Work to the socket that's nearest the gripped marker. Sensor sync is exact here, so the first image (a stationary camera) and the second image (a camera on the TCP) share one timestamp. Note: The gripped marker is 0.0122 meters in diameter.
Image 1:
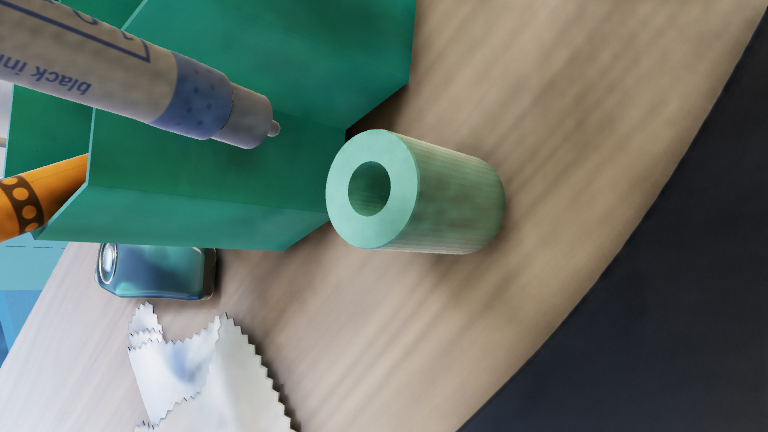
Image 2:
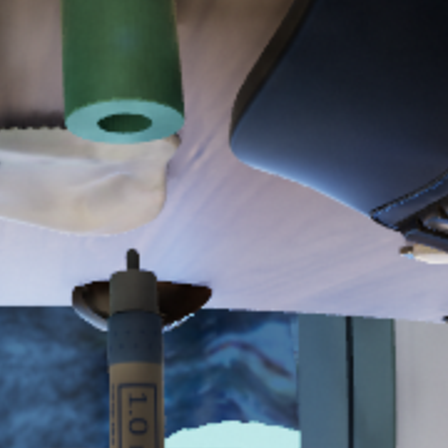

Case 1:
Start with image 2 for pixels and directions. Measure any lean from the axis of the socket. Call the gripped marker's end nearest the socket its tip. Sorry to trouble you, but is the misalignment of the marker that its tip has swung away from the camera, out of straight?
Yes

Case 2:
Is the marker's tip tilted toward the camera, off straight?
No.

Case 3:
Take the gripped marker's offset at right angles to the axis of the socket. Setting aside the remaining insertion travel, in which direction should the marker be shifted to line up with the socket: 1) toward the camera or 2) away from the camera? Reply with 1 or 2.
2
